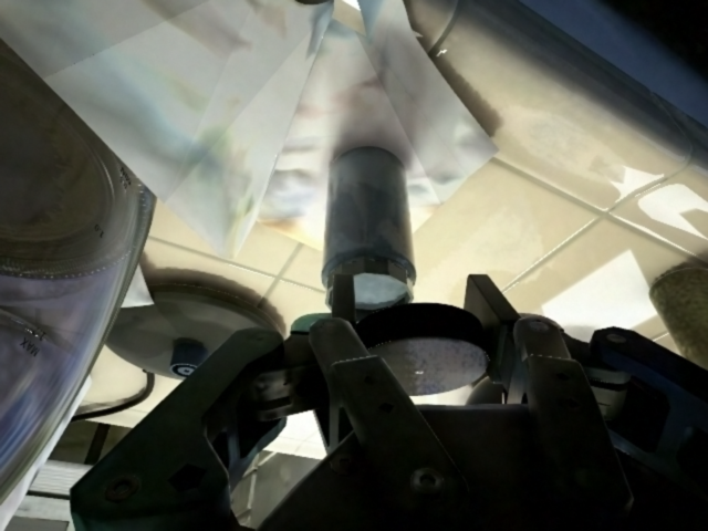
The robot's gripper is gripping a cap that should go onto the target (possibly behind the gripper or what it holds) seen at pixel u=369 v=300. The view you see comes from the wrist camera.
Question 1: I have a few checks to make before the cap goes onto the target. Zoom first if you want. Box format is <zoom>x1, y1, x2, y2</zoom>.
<zoom>300, 90, 630, 420</zoom>
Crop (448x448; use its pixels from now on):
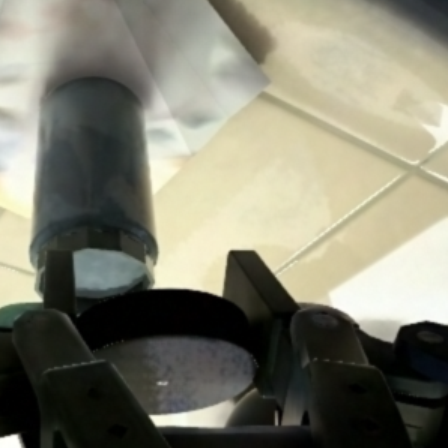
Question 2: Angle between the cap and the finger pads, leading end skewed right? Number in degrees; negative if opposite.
0
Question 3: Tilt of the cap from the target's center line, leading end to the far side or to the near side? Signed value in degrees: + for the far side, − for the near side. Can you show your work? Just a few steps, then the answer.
If it were straight, the cap would be seen about 60° from end-on
It's seen about 62° from end-on
Its rear end leans 62 - 60 = 2° to the far side, so its leading end points to the near side
Answer: -2
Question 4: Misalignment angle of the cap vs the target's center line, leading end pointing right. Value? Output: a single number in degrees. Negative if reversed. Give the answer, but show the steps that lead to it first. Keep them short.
Leading end at [157, 335]
10 mm back along its center line: [161, 372]
If it were straight, that would be at [160, 371]
The difference has a component of 0.6 px right
At about 4.26 px/mm, that's 0.6 / 4.26 = 0.1 mm
Its rear end leans asin(0.1 / 10) = 1° that way, so its leading end points left
Answer: -1
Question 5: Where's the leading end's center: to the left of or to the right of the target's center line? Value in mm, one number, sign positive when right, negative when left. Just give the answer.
16.7
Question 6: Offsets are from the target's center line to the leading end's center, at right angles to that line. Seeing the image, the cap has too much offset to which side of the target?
The right
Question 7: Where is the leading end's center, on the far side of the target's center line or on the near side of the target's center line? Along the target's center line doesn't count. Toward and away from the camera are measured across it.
near side
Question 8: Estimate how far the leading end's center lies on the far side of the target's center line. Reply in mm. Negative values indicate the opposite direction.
-27.3
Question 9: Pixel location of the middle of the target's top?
[94, 285]
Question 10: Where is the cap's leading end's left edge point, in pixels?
[67, 339]
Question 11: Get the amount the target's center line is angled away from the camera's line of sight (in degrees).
55
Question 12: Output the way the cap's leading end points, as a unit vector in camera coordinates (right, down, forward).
[-0.01, -0.80, 0.60]
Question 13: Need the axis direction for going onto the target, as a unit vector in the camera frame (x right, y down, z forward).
[0.01, -0.77, 0.64]
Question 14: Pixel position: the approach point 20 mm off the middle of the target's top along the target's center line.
[95, 340]
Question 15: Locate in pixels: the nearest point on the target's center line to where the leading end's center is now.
[96, 387]
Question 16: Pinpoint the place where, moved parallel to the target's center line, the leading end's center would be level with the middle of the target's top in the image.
[147, 227]
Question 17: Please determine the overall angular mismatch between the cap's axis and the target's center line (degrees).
3
